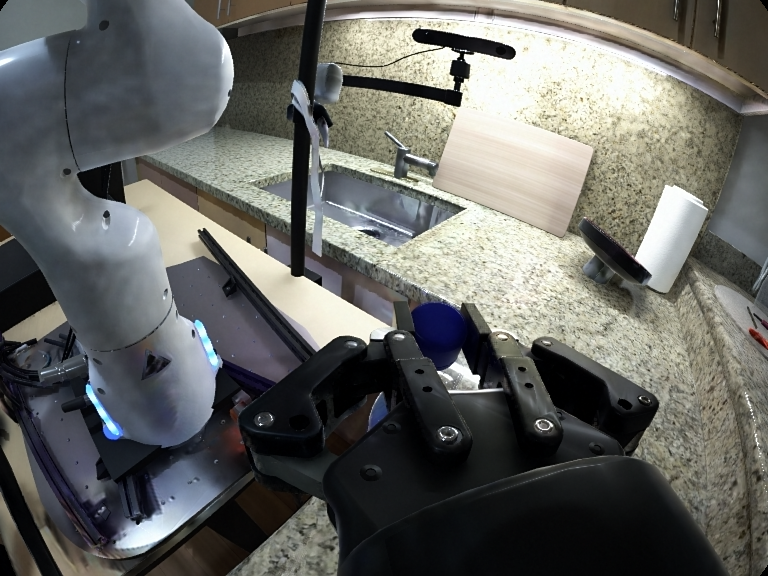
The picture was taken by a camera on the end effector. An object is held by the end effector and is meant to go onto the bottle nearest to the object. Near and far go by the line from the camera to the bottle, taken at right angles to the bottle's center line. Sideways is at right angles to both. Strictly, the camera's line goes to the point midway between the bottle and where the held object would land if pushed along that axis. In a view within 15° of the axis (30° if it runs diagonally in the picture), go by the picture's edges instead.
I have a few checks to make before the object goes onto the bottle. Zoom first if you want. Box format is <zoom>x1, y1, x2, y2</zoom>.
<zoom>360, 290, 480, 410</zoom>
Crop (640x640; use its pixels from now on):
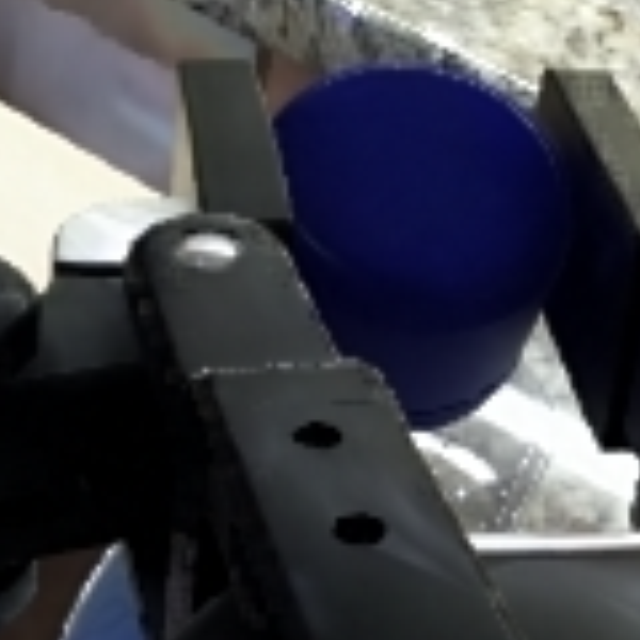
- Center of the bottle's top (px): (443, 408)
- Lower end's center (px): (381, 305)
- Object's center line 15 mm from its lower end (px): (406, 218)
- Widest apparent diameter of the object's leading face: 297 px
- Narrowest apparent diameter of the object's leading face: 245 px
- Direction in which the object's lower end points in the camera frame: [-0.04, 0.69, 0.73]
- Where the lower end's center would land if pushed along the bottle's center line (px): (352, 395)
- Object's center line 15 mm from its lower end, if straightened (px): (416, 195)

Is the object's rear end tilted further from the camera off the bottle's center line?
No

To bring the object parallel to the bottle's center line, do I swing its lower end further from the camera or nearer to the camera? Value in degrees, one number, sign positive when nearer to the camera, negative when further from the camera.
12
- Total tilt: 12°
